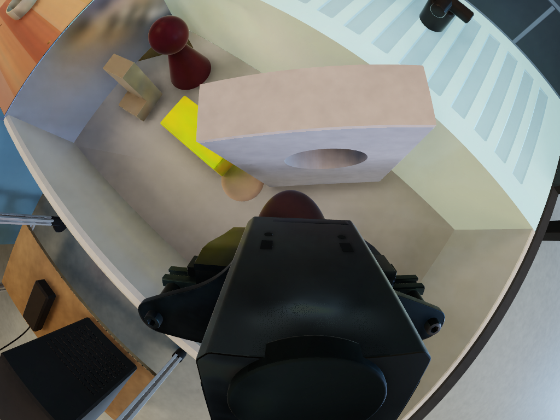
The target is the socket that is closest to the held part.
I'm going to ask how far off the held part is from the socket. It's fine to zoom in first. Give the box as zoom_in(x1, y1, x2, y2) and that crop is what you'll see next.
zoom_in(210, 80, 460, 330)
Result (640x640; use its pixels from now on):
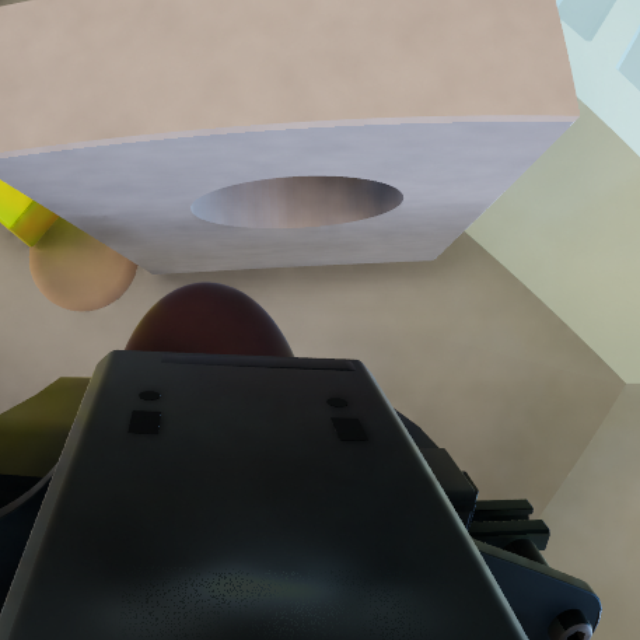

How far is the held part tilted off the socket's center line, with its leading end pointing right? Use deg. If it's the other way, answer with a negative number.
-1

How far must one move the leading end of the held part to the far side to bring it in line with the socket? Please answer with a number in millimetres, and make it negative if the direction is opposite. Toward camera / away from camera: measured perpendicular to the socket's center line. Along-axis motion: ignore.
-11

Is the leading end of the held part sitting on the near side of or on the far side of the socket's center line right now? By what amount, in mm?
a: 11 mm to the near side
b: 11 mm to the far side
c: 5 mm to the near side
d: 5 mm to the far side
b

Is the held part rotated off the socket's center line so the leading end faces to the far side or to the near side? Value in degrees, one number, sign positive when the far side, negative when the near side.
15

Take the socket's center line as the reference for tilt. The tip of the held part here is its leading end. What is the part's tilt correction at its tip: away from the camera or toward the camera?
The tip needs 15° toward the camera.

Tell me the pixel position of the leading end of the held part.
[204, 286]

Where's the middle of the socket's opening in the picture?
[297, 205]

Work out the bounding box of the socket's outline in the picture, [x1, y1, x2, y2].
[190, 175, 403, 228]

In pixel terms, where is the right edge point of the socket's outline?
[401, 203]

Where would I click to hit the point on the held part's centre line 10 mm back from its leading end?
[205, 334]

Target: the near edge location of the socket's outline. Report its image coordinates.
[304, 176]

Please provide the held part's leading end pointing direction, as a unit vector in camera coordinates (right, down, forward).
[-0.02, -0.95, 0.32]

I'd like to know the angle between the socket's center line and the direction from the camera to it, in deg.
76°

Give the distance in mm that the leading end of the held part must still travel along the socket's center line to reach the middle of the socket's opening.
13 mm

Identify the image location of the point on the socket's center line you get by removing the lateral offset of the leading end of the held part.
[301, 275]

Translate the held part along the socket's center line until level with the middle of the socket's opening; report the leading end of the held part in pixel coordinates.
[201, 222]

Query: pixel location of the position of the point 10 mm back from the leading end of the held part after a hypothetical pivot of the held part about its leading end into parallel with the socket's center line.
[205, 336]
